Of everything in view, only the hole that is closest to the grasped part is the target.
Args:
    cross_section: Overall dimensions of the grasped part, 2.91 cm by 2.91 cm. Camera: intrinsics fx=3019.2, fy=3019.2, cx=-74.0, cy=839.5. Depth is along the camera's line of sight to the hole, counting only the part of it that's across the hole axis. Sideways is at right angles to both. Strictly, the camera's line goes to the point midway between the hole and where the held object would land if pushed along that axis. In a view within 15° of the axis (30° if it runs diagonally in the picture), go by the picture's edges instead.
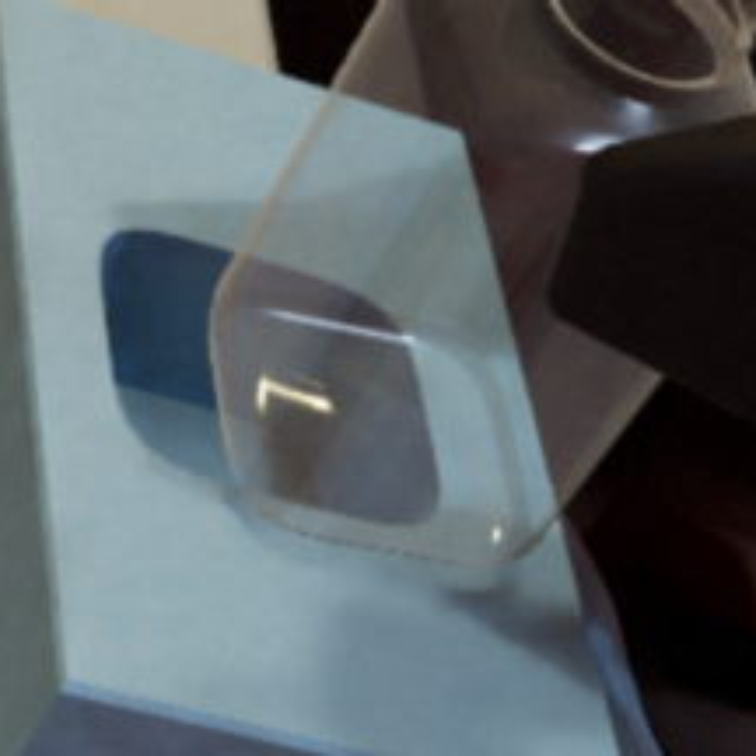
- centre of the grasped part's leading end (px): (359, 438)
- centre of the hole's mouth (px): (269, 374)
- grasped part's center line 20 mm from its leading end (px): (467, 274)
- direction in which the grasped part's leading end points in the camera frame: [-0.32, 0.56, 0.77]
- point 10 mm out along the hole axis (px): (323, 290)
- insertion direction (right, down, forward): [-0.37, 0.60, 0.71]
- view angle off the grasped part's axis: 51 deg
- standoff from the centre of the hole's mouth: 1 mm
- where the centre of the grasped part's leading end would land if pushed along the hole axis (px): (352, 448)
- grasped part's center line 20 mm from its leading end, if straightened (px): (477, 266)
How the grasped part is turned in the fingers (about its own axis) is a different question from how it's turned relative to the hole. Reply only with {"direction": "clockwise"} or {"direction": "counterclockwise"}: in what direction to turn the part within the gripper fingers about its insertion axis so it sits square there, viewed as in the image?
{"direction": "clockwise"}
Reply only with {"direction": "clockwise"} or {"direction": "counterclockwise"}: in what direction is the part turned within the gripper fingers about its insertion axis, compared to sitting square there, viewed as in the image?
{"direction": "counterclockwise"}
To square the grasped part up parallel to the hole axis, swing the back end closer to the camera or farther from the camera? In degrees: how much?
5 deg farther
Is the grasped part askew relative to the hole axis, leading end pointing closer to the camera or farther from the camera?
farther
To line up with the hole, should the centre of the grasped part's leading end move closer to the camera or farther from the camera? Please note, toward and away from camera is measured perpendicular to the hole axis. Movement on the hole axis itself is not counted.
farther
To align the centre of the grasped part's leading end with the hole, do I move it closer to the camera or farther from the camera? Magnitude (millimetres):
2 mm farther
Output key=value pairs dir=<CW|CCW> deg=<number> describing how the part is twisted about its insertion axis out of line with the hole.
dir=CCW deg=2
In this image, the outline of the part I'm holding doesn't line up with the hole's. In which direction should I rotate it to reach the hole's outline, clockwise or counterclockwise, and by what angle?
Clockwise, 2°.
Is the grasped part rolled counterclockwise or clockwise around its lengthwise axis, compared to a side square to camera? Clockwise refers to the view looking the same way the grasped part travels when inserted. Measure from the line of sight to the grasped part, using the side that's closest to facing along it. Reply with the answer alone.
counterclockwise
